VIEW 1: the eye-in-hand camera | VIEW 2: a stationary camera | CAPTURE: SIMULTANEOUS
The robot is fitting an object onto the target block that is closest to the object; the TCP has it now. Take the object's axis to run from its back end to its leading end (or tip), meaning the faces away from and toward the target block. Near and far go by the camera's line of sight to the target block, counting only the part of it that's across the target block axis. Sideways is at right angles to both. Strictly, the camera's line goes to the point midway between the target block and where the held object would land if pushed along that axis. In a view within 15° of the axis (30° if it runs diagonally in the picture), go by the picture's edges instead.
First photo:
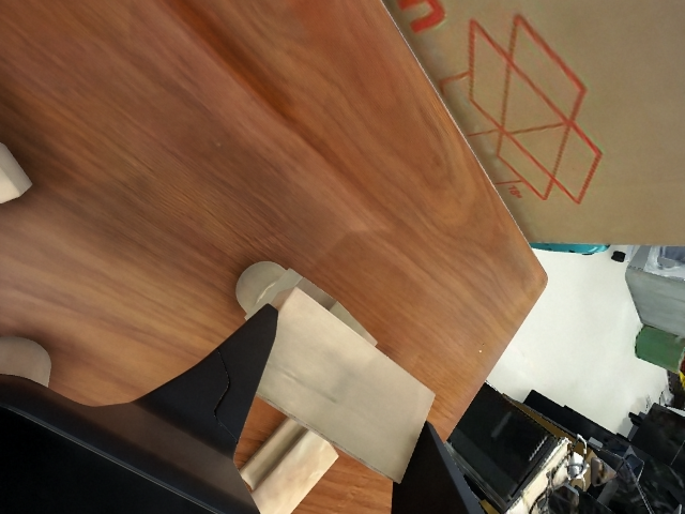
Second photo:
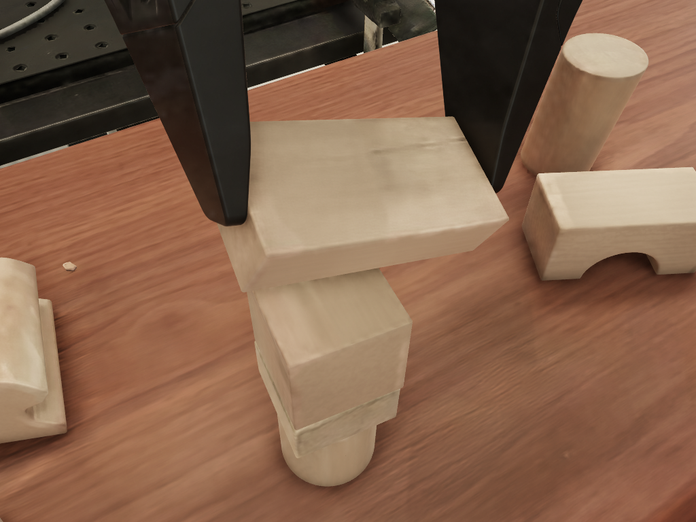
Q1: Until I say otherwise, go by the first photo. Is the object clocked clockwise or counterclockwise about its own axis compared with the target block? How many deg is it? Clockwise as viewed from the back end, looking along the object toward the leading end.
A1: 1 degree counterclockwise
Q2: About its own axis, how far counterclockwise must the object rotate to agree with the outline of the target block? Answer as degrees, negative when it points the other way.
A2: -1
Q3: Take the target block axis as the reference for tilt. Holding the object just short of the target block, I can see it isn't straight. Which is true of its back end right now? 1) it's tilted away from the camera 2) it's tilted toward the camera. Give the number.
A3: 2
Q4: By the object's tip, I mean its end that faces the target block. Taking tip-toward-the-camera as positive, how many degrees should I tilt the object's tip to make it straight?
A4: 21 degrees
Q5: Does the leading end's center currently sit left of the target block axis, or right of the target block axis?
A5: Left
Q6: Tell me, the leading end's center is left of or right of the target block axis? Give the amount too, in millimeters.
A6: 8 mm left
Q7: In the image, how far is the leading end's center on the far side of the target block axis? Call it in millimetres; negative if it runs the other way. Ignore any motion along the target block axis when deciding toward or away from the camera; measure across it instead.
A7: -8
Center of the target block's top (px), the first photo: (333, 353)
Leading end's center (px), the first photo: (327, 383)
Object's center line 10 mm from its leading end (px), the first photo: (342, 386)
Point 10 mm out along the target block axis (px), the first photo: (347, 367)
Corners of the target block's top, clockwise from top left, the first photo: (336, 300), (379, 341), (330, 402), (279, 367)
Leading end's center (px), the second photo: (345, 212)
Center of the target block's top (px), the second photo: (326, 293)
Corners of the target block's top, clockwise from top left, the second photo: (240, 269), (357, 230), (416, 319), (289, 369)
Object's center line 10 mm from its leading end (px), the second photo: (366, 186)
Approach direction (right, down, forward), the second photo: [-0.01, 0.66, 0.75]
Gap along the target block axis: 15 mm
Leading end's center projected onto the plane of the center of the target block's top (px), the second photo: (344, 259)
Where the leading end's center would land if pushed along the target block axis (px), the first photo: (305, 359)
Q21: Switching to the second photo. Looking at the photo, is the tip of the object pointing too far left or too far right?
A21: It's pointing too far left.
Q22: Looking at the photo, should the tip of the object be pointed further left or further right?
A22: It should be pointed further right.
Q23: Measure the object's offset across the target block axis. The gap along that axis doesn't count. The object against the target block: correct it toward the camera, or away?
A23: toward the camera
